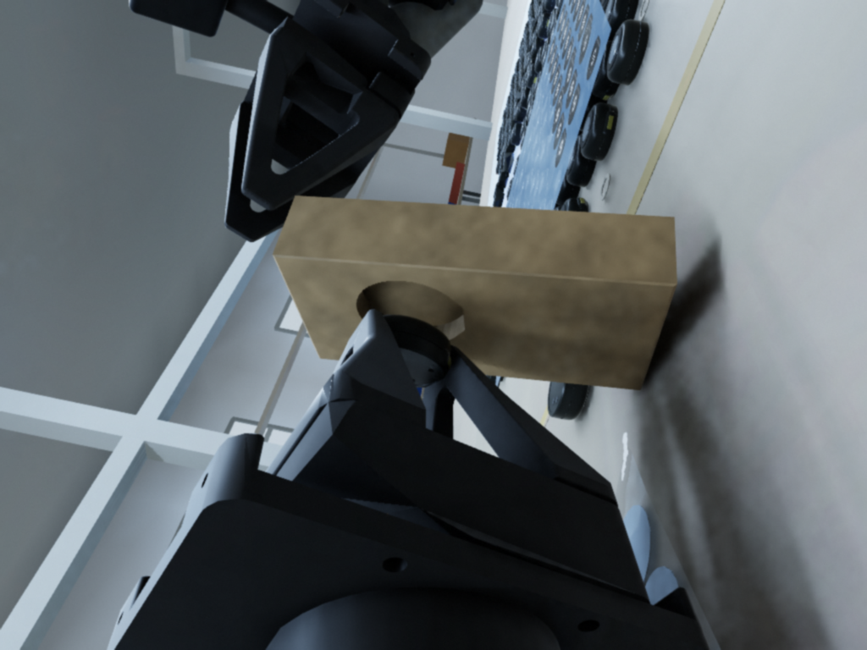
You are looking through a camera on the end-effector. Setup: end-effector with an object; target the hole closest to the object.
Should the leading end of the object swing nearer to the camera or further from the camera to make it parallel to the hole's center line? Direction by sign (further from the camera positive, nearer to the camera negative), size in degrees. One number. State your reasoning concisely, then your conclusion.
If it were straight, the object would be seen about 58° from end-on
It's seen about 64° from end-on
Its rear end leans 64 - 58 = 6° further from the camera, so its leading end points nearer to the camera
Answer: 6
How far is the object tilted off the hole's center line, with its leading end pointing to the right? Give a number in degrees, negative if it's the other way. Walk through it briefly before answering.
Leading end at (408, 331)
10 mm back along its center line: (401, 359)
If it were straight, that would be at (402, 358)
The difference has a component of 1.1 px to the left
At about 3.29 px/mm, that's 1.1 / 3.29 = 0.3 mm
Its rear end leans asin(0.3 / 10) = 2° that way, so its leading end points to the right
Answer: 2
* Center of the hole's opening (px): (411, 314)
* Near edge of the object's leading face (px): (412, 312)
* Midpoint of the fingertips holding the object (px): (404, 342)
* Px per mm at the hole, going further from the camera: 1.7
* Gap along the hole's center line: 6.3 mm
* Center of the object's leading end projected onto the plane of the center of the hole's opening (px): (412, 314)
